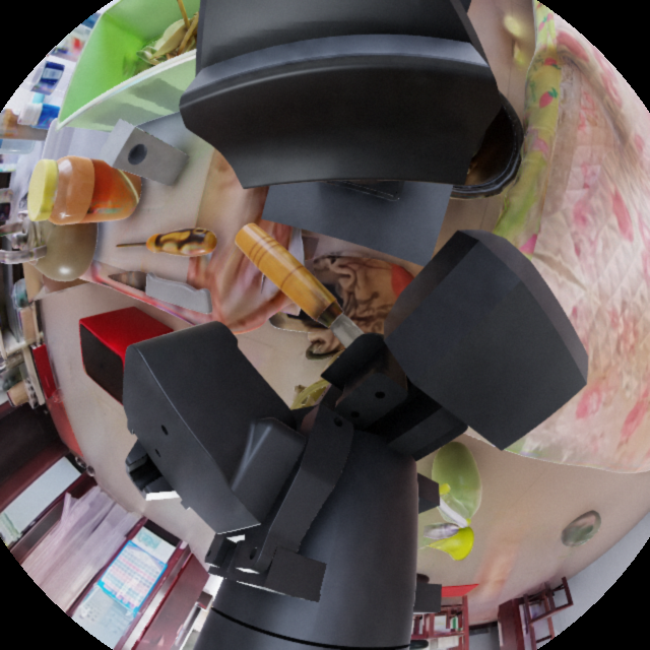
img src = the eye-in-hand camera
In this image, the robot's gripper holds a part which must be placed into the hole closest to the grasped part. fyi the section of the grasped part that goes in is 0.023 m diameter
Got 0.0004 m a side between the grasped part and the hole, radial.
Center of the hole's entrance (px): x=137, y=154
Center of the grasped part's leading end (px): x=245, y=234
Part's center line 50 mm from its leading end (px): x=291, y=276
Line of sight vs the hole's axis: 38°
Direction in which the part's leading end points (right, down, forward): [-0.71, -0.69, 0.11]
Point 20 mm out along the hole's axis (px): x=146, y=160
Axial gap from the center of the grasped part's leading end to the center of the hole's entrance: 167.0 mm
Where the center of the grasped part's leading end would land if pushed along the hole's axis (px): x=134, y=154

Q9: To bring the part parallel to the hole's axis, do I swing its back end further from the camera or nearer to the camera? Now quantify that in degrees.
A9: Further, 9°

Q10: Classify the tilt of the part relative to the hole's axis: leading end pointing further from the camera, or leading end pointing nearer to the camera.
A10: Further
